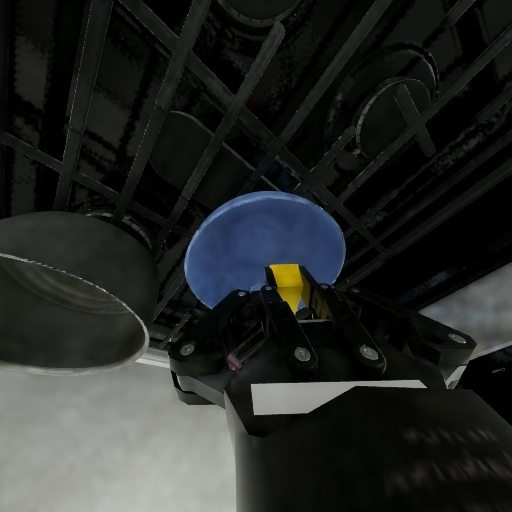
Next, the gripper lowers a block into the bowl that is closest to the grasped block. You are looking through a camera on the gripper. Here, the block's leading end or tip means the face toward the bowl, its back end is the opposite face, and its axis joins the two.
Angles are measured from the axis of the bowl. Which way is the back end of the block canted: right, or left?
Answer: It's canted left.
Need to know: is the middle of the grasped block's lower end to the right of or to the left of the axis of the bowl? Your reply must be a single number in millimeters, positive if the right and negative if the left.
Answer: 9
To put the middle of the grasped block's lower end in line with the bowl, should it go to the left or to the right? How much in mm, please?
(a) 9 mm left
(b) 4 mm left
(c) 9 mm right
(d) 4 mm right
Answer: a
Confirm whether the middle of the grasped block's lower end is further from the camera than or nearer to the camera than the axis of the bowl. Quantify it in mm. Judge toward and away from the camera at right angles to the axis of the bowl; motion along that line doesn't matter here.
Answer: Further, 15 mm
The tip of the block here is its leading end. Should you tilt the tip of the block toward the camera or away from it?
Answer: away
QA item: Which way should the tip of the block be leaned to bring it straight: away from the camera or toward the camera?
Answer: The tip should be leaned 5.8° away from the camera.
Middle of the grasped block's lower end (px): [279, 289]
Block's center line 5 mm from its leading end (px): [280, 293]
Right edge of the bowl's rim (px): [343, 256]
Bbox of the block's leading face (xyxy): [265, 263, 297, 310]
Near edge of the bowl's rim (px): [248, 201]
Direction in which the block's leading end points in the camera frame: [-0.06, -0.69, 0.72]
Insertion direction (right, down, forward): [-0.09, -0.60, 0.79]
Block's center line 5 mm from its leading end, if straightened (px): [280, 293]
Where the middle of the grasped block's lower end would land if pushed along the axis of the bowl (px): [277, 281]
